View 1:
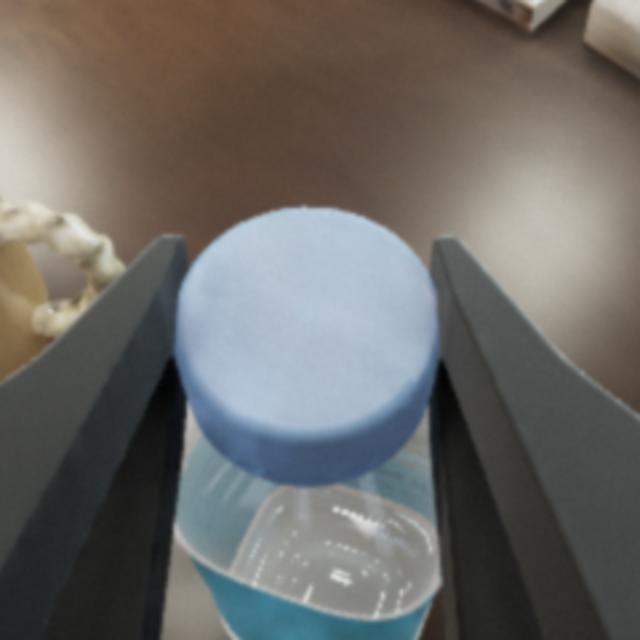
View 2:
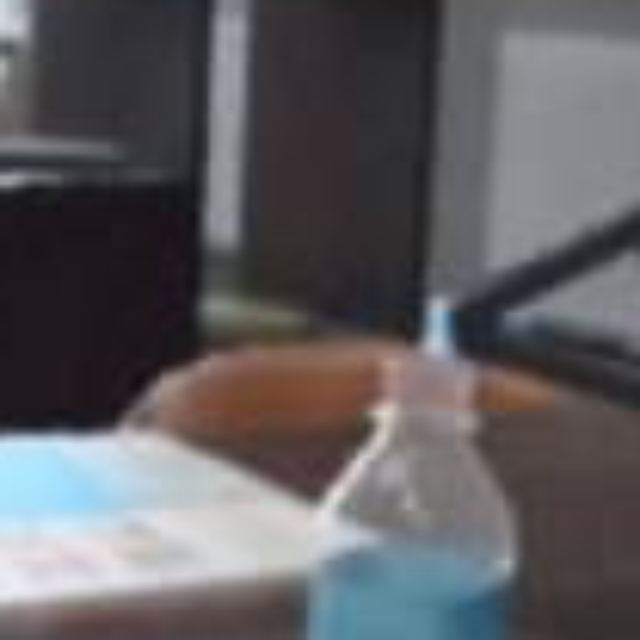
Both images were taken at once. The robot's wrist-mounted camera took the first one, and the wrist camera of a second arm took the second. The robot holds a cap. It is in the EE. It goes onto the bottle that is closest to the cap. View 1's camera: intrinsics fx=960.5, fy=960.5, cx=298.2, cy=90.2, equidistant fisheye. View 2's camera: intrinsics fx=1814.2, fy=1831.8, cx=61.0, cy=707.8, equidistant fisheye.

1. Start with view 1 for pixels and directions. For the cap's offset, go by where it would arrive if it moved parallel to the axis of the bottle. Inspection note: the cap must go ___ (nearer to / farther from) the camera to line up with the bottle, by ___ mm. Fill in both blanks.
Farther from, 14 mm

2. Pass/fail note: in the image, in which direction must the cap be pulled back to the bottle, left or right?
Right

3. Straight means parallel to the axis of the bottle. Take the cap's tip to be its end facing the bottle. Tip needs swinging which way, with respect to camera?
Toward the camera.

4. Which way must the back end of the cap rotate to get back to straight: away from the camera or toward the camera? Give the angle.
Away from the camera, 4.4°
